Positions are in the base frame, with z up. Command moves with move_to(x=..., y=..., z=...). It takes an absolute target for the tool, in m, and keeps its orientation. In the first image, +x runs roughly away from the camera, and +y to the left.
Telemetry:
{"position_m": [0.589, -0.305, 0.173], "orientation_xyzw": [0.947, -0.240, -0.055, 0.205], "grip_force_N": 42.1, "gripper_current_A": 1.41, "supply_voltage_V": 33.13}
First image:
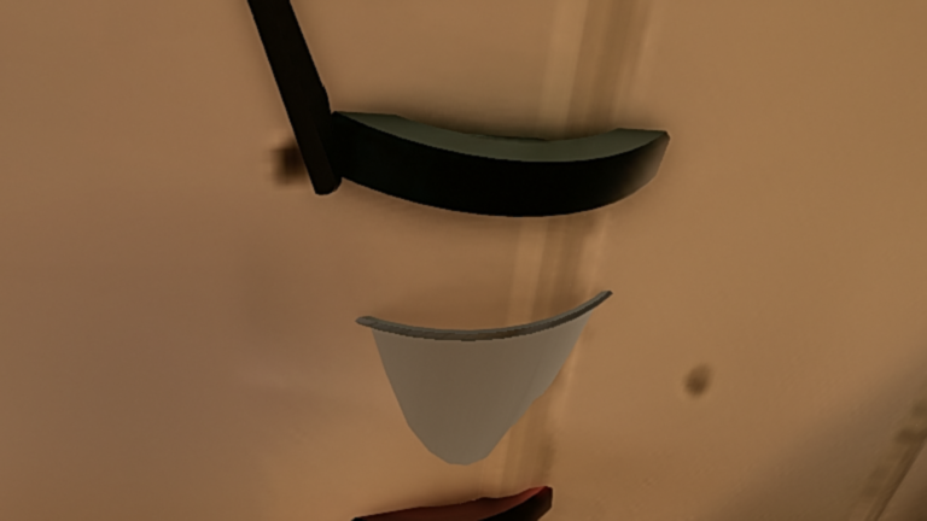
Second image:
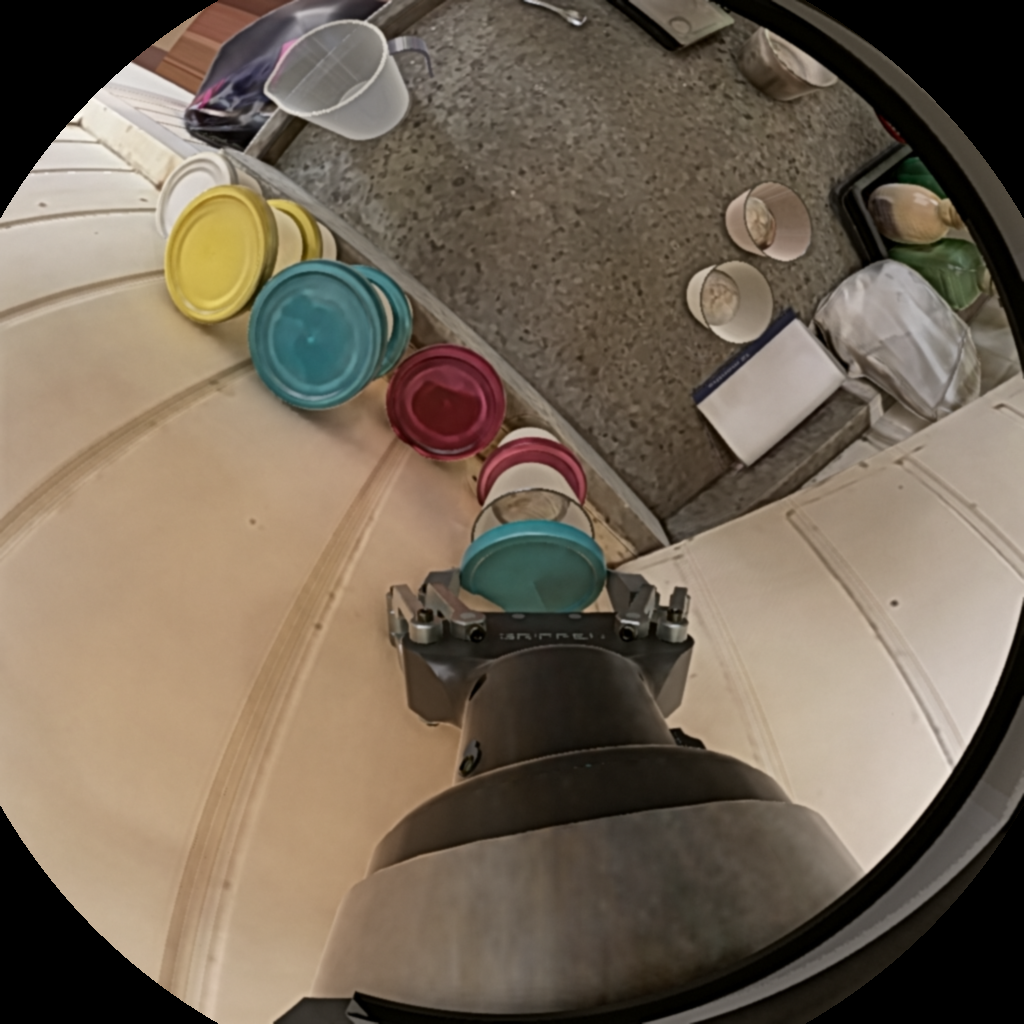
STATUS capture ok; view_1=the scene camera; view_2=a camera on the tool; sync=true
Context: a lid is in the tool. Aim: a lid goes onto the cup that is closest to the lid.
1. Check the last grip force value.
42.1 N
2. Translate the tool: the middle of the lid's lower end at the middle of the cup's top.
move_to(x=0.590, y=-0.306, z=0.144)
